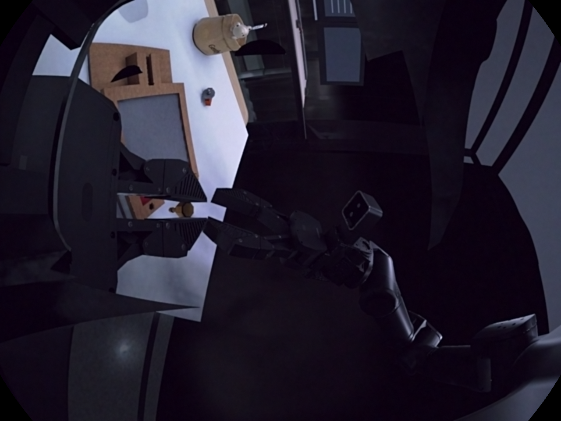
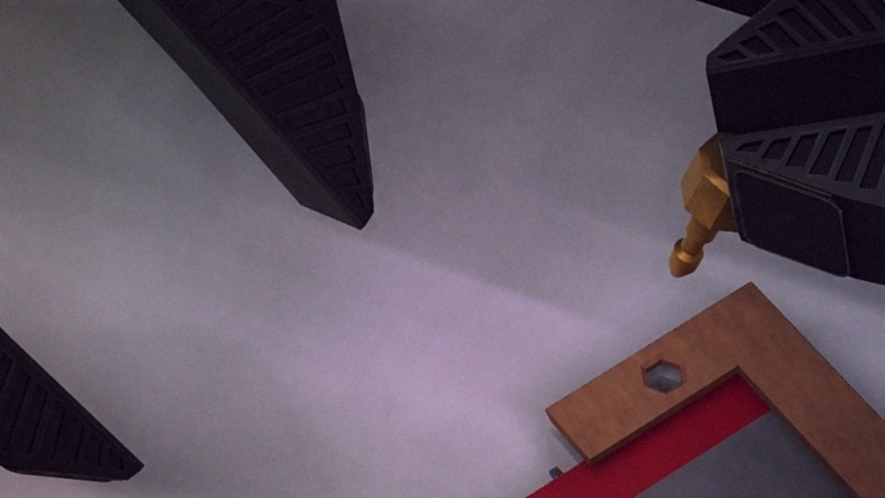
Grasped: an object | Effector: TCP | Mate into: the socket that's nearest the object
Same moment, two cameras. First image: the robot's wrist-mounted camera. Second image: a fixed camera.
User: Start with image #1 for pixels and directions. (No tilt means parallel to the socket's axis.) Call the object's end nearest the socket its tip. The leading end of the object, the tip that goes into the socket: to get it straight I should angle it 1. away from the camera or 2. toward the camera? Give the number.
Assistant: 2
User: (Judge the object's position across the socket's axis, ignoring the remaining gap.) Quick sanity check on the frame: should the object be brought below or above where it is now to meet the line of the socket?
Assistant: Above
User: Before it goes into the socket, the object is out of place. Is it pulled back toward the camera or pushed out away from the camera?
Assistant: Pulled back
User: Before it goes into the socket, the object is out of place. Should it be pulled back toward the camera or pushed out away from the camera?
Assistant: Pushed out
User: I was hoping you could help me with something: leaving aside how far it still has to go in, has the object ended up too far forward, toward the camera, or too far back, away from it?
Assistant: forward
